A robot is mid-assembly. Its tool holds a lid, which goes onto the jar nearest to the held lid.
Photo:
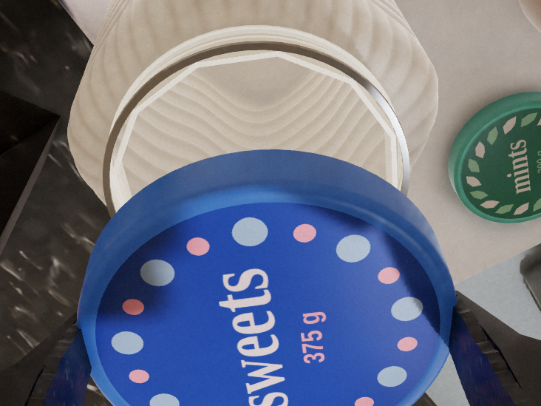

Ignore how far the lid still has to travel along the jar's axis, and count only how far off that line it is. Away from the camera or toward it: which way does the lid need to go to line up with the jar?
toward

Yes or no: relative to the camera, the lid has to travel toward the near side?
Yes

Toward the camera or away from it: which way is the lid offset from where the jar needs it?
Away
